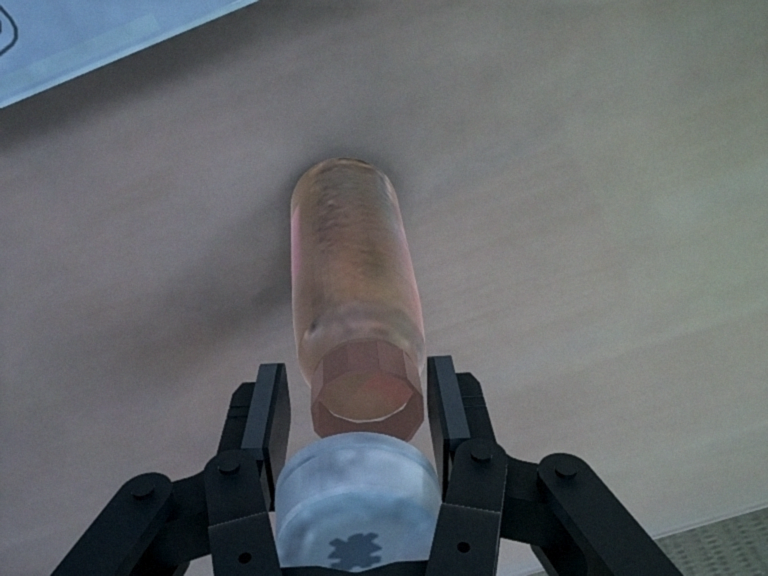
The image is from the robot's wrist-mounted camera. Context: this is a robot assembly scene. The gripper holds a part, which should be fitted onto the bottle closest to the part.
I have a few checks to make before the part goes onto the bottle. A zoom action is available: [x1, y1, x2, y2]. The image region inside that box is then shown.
[150, 176, 550, 576]
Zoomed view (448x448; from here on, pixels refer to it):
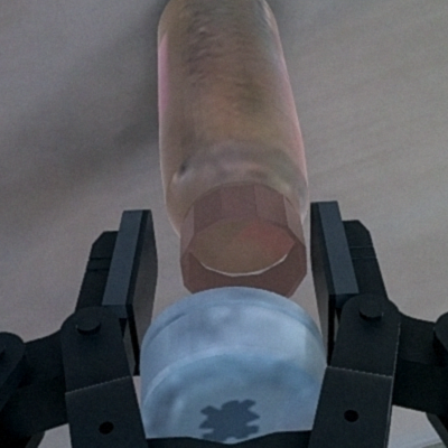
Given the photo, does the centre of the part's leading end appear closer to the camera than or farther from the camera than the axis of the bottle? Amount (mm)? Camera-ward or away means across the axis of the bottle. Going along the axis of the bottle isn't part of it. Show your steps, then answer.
Leading end at (232, 354), bottle at (244, 267)
Gap along the axis ≈ 37.3 mm
Pushed straight on, it lands at (228, 246)
Its miss has a component of 21.1 px closer to the camera
Scale that way ≈ 2.87 px/mm
Offset = 21.1 / 2.87 = 7.4 mm
=> Closer, 7.4 mm
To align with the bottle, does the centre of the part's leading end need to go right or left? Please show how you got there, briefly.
Leading end at (232, 354), bottle at (244, 267)
Gap along the axis ≈ 37.3 mm
Pushed straight on, it lands at (228, 246)
Its miss has a component of 14.7 px left
Scale that way ≈ 3.72 px/mm
Offset = 14.7 / 3.72 = 4.0 mm
=> Right
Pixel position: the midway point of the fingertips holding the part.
(232, 245)
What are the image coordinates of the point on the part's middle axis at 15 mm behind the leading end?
(234, 410)
